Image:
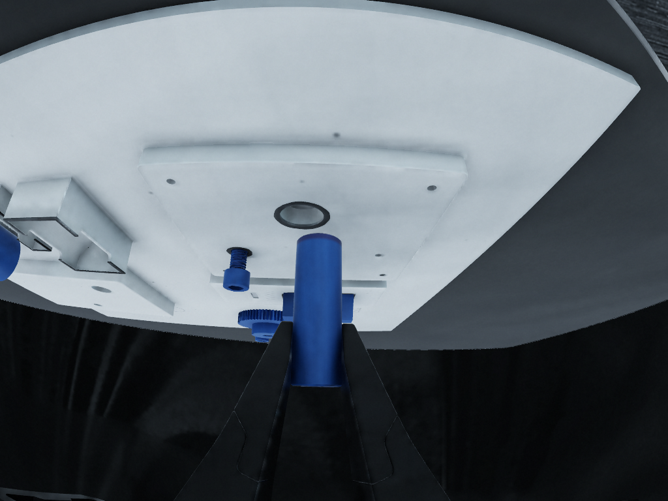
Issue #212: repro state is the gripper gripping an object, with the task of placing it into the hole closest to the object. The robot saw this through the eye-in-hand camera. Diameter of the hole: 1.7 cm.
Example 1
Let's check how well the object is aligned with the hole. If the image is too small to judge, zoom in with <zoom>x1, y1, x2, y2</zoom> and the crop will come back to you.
<zoom>150, 170, 440, 460</zoom>
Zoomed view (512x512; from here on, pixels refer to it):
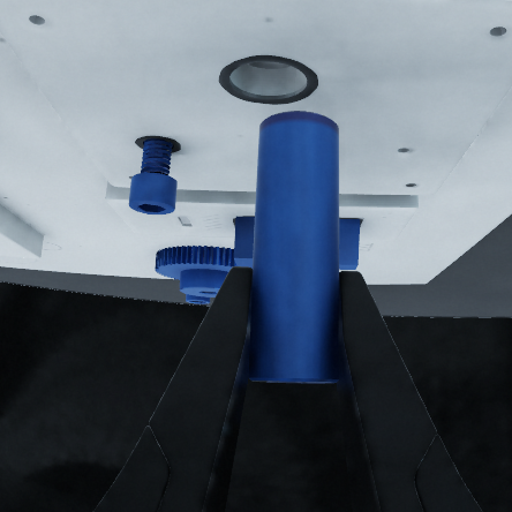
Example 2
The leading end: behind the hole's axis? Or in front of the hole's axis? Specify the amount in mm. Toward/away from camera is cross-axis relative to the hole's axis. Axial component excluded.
In front, 5.7 mm
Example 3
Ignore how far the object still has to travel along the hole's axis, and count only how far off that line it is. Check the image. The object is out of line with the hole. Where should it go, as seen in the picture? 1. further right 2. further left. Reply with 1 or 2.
2
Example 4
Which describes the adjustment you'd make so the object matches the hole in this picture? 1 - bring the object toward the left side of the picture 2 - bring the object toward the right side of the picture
1
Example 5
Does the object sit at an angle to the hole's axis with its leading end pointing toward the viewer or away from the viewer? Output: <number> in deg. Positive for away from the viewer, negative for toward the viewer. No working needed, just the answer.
0
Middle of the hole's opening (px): (268, 81)
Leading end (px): (299, 127)
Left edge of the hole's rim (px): (229, 80)
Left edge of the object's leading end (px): (259, 125)
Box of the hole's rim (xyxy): [229, 61, 306, 99]
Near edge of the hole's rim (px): (268, 61)
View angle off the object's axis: 65°
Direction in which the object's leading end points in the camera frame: [0.01, -0.92, 0.40]
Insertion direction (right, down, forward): [0.00, -0.92, 0.40]
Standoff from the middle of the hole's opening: 13.4 mm
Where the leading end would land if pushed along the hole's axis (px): (300, 69)
